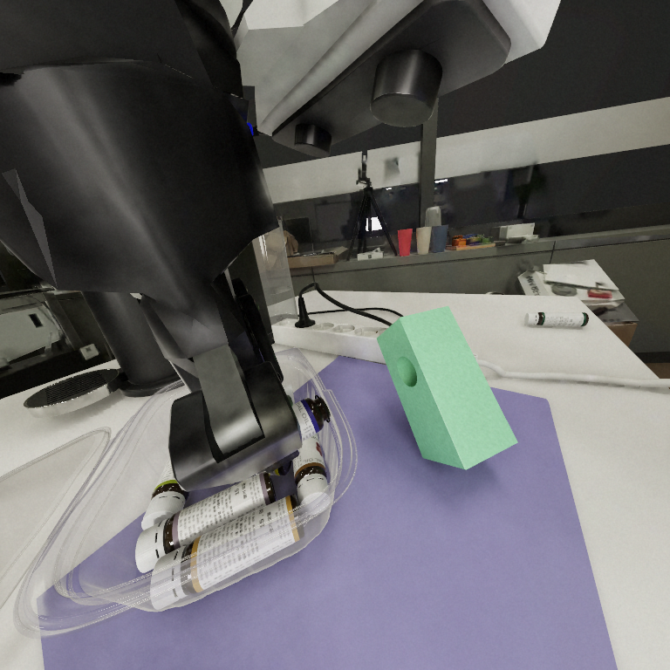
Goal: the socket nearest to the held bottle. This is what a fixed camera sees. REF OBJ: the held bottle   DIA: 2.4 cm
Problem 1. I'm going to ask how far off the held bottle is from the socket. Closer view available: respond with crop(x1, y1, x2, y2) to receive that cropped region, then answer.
crop(260, 300, 450, 490)
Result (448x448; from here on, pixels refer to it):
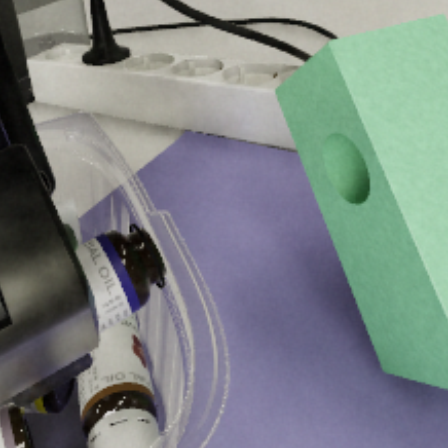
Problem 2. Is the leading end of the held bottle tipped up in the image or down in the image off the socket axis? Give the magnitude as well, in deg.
Up, 11°
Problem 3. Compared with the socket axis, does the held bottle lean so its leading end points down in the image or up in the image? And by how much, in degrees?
Up, 11°
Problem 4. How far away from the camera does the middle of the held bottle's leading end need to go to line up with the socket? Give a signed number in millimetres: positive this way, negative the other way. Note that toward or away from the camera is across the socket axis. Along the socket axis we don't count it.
+0.5
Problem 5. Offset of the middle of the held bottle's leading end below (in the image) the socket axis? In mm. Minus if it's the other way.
+5.8
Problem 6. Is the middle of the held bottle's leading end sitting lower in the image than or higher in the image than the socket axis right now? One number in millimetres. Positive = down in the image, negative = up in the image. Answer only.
+5.8
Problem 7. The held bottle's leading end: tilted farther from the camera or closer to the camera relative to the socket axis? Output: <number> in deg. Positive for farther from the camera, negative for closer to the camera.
0
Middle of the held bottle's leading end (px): (153, 251)
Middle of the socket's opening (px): (345, 168)
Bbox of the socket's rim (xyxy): [323, 132, 370, 204]
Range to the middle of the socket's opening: 19.4 cm
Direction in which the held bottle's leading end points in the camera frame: [0.86, -0.39, 0.34]
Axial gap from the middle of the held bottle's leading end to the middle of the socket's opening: 71.5 mm
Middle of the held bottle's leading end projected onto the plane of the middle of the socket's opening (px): (352, 184)
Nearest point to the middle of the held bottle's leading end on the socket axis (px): (147, 232)
